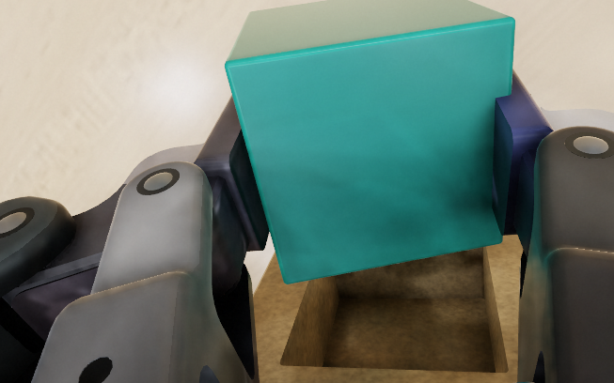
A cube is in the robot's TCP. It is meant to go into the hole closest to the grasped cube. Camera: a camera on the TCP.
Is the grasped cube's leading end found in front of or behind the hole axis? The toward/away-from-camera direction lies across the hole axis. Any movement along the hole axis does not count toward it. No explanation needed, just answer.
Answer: behind
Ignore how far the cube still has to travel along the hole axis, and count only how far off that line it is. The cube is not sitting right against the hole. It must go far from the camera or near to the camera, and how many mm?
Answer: Near to the camera, by 6.0 mm.
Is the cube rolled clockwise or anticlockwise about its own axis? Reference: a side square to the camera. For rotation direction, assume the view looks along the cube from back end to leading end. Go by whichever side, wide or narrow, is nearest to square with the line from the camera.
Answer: anticlockwise
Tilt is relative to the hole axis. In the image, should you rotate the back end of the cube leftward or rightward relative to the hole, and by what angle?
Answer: Leftward, 1.7°
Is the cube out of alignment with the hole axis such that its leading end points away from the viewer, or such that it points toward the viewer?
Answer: away
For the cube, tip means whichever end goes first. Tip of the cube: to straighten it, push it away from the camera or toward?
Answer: Toward
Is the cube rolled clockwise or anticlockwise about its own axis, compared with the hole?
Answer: anticlockwise
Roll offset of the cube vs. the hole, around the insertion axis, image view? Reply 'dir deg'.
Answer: ccw 16.5
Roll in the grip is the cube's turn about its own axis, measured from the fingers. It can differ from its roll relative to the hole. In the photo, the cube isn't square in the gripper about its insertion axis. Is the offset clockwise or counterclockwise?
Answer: Counterclockwise
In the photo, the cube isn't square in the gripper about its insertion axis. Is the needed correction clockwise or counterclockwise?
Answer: Clockwise
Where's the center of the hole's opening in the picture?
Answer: [395, 286]
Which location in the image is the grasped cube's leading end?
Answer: [375, 202]
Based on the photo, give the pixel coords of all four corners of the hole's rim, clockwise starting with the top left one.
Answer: [325, 232], [482, 228], [509, 374], [278, 365]
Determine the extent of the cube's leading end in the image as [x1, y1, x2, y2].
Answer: [284, 146, 505, 287]
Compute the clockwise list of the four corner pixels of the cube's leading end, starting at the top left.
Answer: [285, 172], [436, 146], [505, 245], [284, 287]
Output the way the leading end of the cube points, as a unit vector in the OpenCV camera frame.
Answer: [0.12, 0.87, 0.48]
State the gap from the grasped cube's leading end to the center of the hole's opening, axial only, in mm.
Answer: 21.5
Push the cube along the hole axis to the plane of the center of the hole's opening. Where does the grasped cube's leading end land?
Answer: [385, 271]
